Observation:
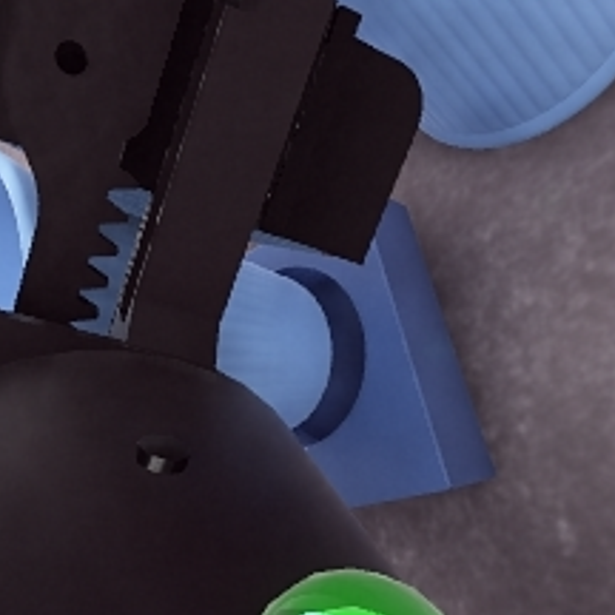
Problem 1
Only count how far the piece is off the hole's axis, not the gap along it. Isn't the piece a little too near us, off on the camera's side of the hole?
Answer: No
